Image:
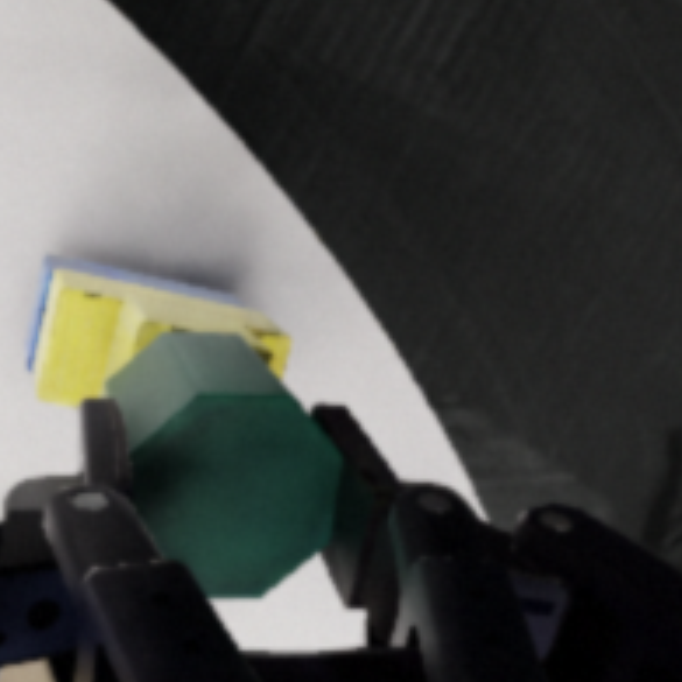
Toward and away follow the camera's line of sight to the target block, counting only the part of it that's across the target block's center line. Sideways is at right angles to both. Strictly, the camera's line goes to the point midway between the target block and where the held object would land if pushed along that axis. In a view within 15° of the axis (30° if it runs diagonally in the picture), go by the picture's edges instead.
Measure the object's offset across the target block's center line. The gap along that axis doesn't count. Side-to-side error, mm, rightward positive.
-1.9 mm
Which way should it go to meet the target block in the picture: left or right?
Right
